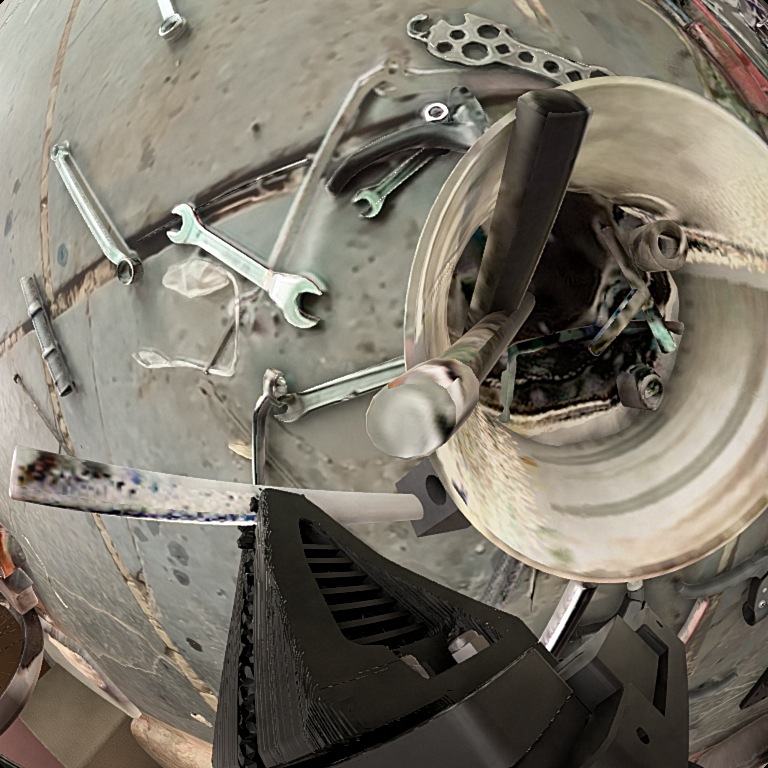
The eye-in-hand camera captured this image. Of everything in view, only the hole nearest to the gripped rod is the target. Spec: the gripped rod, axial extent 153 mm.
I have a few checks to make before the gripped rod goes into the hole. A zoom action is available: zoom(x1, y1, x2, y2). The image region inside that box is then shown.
zoom(310, 430, 460, 580)
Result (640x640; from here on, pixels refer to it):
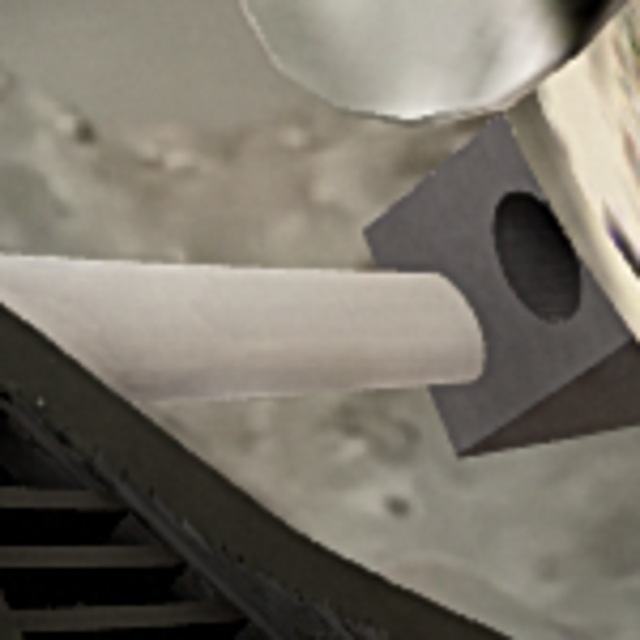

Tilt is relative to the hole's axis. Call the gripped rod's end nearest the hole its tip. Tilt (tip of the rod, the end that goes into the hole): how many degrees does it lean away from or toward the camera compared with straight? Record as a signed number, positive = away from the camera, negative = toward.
10°

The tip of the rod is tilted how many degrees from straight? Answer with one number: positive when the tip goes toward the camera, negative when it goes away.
-10°

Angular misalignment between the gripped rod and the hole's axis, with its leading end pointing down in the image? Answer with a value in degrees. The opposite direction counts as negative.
2

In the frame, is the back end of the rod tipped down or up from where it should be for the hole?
up

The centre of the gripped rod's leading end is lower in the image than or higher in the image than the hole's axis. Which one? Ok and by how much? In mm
Lower, 7 mm

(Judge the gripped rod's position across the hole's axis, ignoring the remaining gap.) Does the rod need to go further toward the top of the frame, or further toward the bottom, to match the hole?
Further toward the top
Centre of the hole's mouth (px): [536, 256]
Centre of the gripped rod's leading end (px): [454, 326]
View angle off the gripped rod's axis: 32 degrees
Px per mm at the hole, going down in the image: 8.6
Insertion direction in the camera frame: [0.74, 0.18, 0.65]
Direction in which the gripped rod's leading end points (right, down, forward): [0.60, 0.25, 0.76]
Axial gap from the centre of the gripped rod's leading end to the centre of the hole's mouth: 14 mm
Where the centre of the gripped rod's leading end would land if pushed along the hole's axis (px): [535, 319]
